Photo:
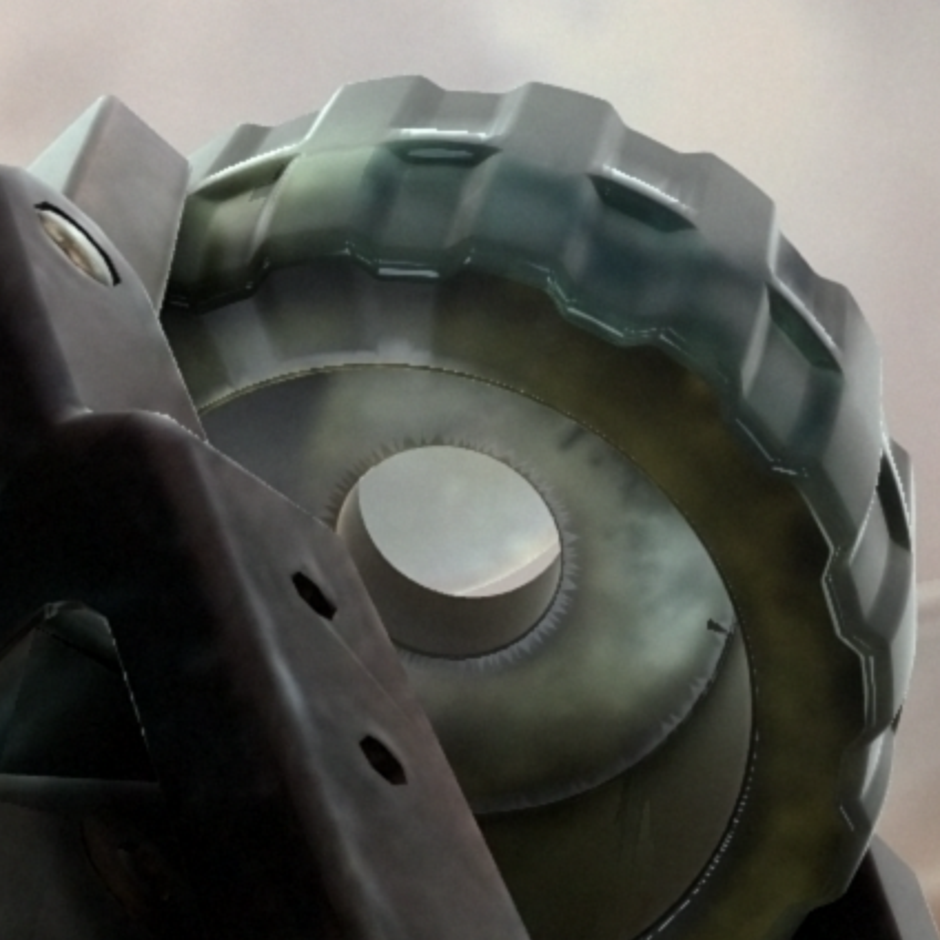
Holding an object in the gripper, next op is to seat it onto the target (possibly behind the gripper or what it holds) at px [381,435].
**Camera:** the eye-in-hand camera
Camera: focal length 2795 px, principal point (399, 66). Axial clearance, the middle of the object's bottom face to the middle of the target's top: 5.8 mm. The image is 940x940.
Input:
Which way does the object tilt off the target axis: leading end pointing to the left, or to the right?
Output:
Right

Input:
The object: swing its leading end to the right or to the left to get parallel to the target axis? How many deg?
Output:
4 degrees left
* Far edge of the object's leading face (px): (393, 869)
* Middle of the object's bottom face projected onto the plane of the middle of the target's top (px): (471, 464)

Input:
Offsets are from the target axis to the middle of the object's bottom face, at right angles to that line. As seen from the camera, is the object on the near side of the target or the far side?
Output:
far

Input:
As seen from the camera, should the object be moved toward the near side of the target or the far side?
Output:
near
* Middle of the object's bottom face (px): (467, 491)
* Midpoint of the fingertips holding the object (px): (399, 564)
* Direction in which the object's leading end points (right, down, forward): [0.16, -0.26, 0.95]

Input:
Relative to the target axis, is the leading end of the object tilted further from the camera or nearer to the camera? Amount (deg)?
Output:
6 degrees nearer

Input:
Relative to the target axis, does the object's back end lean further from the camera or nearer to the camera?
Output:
Further
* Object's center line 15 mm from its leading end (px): (435, 587)
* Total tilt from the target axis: 7 degrees
